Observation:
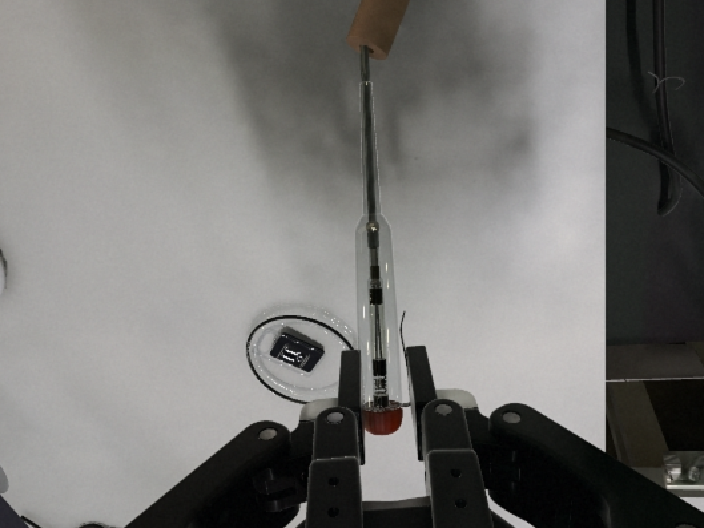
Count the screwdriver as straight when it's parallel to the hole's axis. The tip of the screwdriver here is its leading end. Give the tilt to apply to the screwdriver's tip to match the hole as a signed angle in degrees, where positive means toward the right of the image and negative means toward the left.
+24°

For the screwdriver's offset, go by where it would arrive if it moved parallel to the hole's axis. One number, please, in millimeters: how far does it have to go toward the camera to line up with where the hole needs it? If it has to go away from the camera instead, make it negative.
-8.6 mm

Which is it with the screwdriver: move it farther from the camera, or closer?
Move it farther from the camera, 8.6 mm.

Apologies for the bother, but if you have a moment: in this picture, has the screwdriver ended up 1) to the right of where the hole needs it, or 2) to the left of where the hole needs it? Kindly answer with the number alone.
2

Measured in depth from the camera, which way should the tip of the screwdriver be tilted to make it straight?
Toward the camera

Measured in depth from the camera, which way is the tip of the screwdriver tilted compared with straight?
Away from the camera
